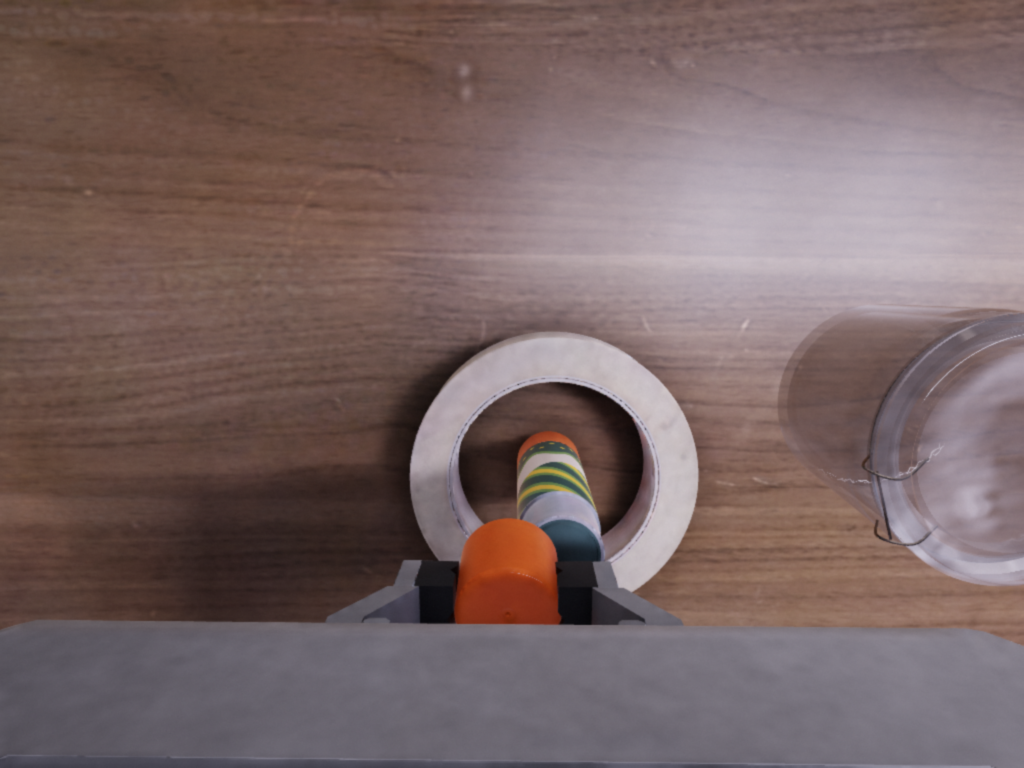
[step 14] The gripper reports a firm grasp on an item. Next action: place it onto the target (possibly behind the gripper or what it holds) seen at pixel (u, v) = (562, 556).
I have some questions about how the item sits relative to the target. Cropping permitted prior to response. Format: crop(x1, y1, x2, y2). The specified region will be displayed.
crop(300, 350, 660, 710)
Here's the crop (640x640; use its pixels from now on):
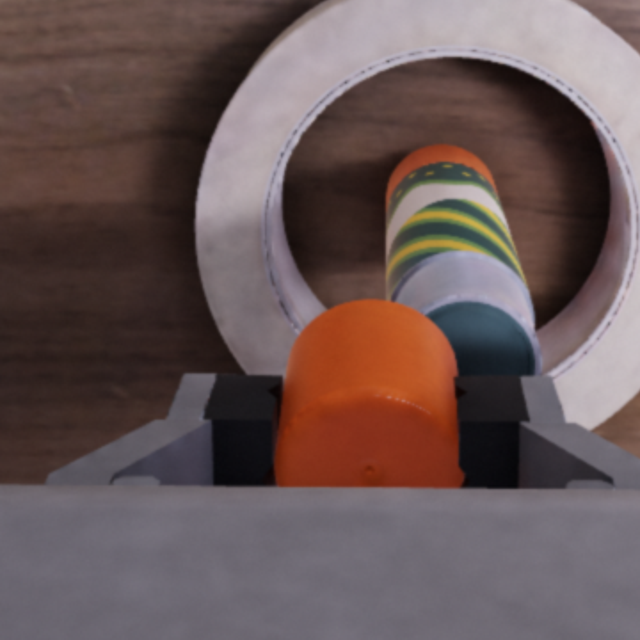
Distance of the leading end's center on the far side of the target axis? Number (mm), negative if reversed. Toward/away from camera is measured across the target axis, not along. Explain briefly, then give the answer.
Leading end at (372, 374), target at (467, 366)
Gap along the axis ≈ 7.7 mm
Pushed straight on, it lands at (372, 354)
Its miss has a component of 17.7 px closer to the camera
Scale that way ≈ 5.82 px/mm
Offset = 17.7 / 5.82 = 3.0 mm
Answer: -3.0
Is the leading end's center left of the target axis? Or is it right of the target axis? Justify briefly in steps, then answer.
Leading end at (372, 374), target at (467, 366)
Gap along the axis ≈ 7.7 mm
Pushed straight on, it lands at (372, 354)
Its miss has a component of 93.5 px left
Scale that way ≈ 6.17 px/mm
Offset = 93.5 / 6.17 = 15.2 mm
Answer: Left
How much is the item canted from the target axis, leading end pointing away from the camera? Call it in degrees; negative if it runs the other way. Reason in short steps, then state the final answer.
Leading end at (372, 374)
20 mm back along its center line: (370, 454)
If it were straight, that would be at (370, 435)
The difference has a component of 19.2 px farther from the camera
At about 6.66 px/mm, that's 19.2 / 6.66 = 2.9 mm
Its tail end leans asin(2.9 / 20) = 8° that way, so its leading end points closer to the camera
Answer: -8
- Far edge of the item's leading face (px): (378, 447)
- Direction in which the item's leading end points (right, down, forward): [0.01, -0.31, 0.95]
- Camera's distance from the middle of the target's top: 20.4 cm
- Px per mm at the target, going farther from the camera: 5.8
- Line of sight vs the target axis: 24 deg
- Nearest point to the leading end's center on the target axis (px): (470, 387)
